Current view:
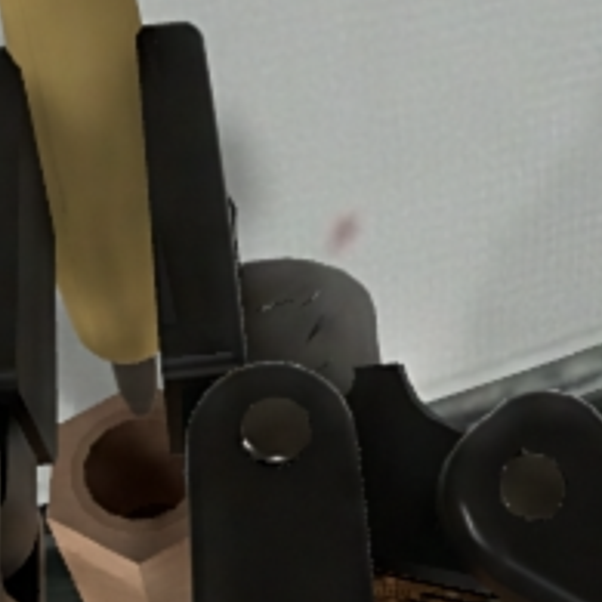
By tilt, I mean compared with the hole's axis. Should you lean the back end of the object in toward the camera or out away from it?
toward
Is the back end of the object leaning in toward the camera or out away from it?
away
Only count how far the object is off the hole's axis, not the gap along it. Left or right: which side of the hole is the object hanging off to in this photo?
right
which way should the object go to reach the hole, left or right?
left
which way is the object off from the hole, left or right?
right
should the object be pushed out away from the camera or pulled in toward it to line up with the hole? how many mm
pulled in toward the camera, 8.1 mm
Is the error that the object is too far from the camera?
Yes
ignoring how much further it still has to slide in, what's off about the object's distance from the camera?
it's too far
